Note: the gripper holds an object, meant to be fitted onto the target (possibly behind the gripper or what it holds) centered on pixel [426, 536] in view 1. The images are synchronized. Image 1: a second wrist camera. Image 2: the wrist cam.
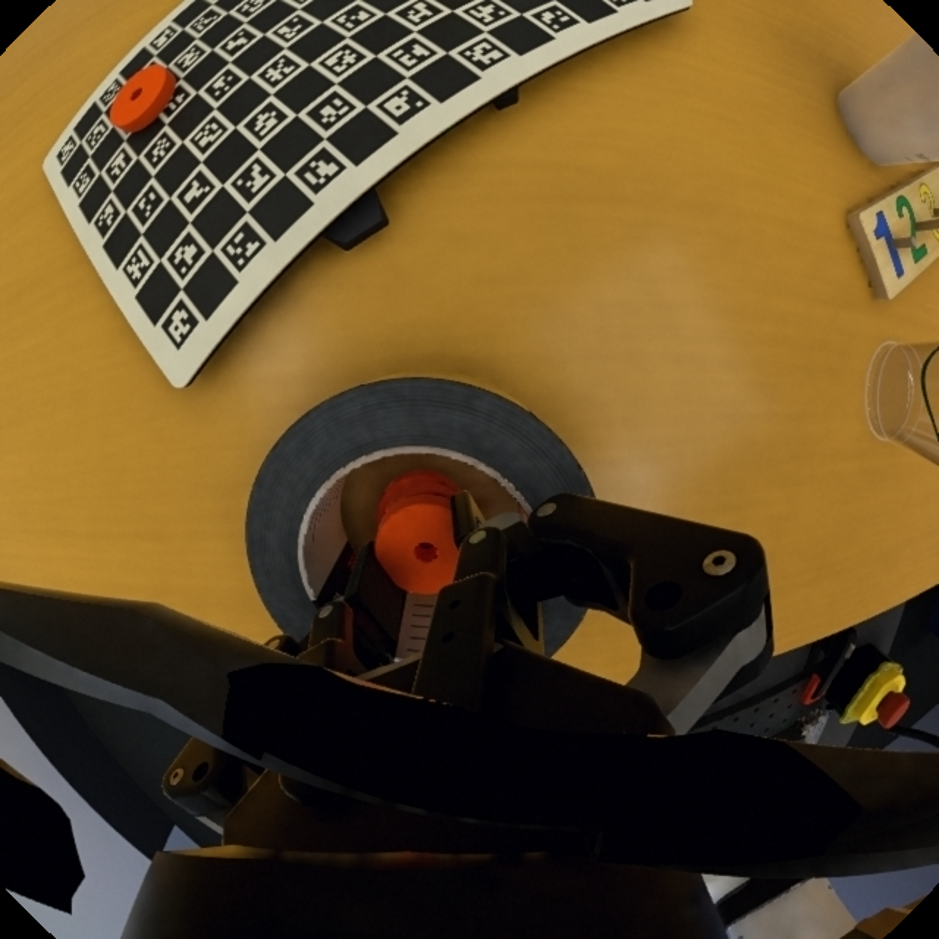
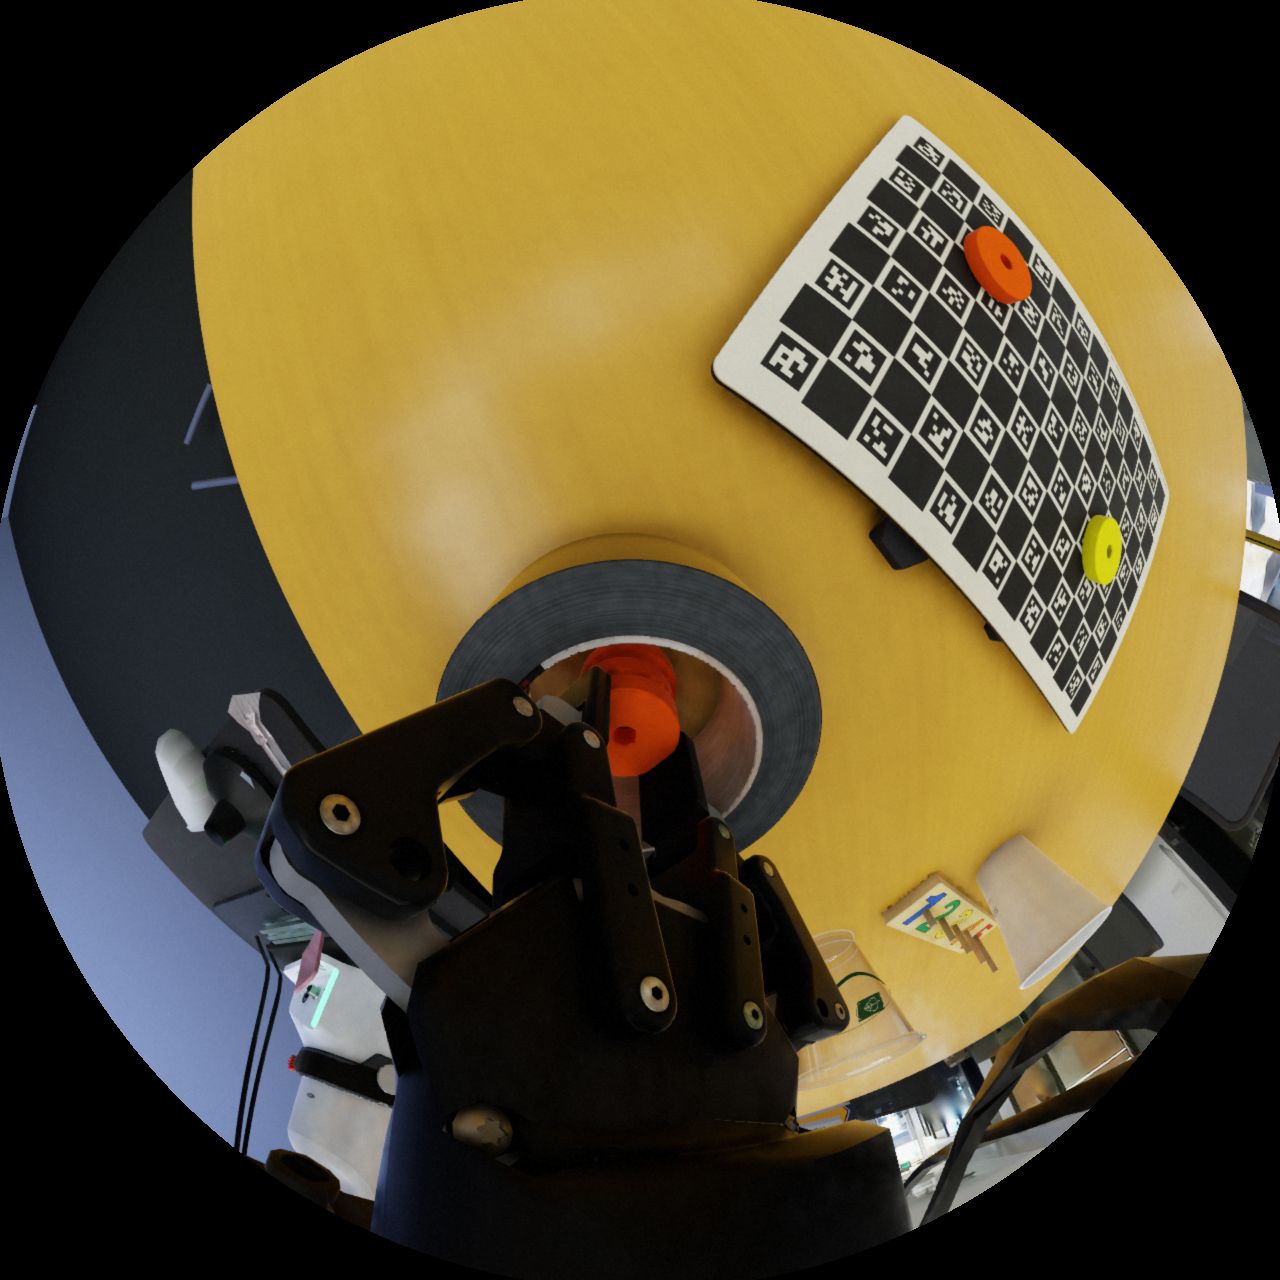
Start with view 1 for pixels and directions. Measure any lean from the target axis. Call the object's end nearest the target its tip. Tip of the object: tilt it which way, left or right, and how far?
3° to the right
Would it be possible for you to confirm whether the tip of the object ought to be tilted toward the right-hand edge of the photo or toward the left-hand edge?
It ought to be tilted toward the right-hand edge.
